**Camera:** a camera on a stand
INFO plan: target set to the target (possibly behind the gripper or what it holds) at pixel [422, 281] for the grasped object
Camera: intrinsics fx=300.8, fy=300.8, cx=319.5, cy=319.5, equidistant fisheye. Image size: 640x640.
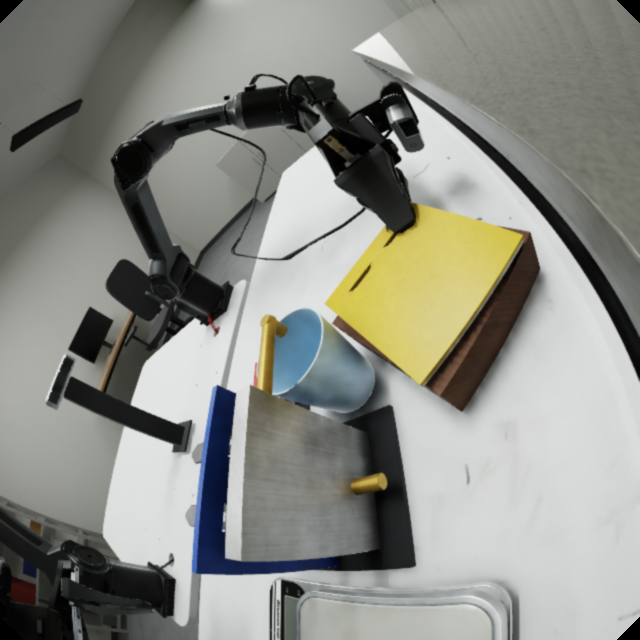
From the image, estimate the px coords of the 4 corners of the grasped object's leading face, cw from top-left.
(407, 204), (524, 240), (423, 387), (328, 306)
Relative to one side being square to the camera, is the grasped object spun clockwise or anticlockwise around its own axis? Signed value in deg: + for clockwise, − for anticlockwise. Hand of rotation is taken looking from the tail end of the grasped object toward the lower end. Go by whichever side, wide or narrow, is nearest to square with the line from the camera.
-20
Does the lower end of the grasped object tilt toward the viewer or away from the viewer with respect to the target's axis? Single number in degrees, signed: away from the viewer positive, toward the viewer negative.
4
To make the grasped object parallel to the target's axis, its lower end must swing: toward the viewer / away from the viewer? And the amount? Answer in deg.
toward, 4°
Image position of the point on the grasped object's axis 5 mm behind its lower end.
(413, 272)
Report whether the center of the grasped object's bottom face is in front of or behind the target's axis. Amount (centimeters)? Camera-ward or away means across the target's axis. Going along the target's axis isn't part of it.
in front, 0.08 cm
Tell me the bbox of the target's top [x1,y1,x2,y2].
[330, 213, 531, 396]
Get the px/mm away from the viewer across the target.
0.9
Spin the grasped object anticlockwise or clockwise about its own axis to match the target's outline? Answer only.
anticlockwise
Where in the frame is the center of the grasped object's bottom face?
(416, 276)
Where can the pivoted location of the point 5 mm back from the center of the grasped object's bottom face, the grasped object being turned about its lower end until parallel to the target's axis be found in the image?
(413, 272)
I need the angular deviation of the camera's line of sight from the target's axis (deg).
45°
